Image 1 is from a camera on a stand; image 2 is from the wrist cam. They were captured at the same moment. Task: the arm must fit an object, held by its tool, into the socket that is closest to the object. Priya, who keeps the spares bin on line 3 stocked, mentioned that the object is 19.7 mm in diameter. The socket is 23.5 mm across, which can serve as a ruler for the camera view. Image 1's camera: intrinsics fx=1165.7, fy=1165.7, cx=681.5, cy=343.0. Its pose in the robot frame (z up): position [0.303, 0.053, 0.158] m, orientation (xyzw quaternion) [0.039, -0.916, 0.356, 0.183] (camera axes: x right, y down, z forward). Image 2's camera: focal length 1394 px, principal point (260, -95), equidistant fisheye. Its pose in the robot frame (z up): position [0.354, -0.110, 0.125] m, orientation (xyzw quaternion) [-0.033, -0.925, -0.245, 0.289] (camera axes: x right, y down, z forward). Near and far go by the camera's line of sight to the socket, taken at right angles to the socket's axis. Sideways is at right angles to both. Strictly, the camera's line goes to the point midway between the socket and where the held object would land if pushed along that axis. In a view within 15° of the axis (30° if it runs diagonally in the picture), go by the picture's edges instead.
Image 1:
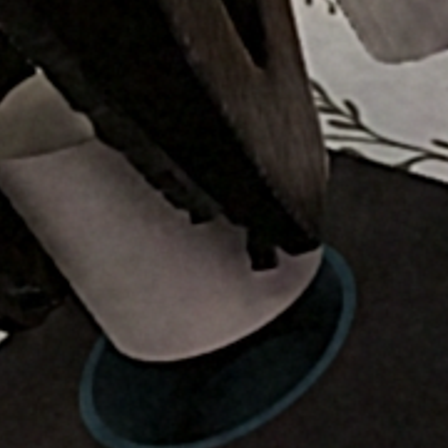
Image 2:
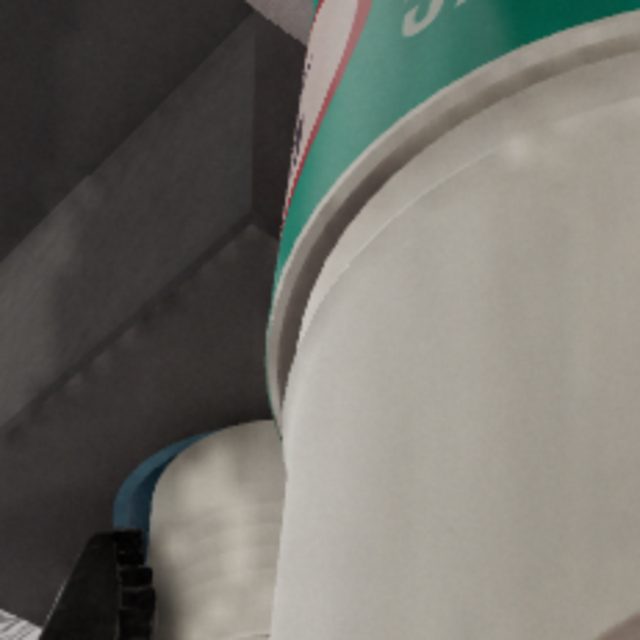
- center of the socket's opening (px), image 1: (217, 337)
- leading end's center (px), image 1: (218, 286)
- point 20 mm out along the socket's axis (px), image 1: (82, 167)
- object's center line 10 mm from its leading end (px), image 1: (161, 195)
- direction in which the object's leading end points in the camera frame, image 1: [0.23, 0.73, 0.64]
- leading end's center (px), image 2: (281, 512)
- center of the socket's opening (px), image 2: (275, 527)
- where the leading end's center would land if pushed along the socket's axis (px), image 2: (281, 493)
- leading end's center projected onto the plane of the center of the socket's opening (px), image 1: (228, 300)

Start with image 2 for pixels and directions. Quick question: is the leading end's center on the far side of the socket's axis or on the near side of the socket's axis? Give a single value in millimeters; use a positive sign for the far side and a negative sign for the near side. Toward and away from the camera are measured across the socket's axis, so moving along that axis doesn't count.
-4.5

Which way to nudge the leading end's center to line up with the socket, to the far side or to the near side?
far side

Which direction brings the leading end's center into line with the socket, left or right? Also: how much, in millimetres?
0.5 mm left

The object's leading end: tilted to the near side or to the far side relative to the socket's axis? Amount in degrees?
8 degrees to the far side

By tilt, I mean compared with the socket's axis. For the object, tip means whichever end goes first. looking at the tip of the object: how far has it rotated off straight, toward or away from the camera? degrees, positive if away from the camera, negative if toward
+8°

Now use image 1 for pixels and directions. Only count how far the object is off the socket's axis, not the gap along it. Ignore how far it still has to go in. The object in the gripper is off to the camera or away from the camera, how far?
Away from the camera, 3.6 mm.

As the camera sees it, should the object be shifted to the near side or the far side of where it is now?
the near side
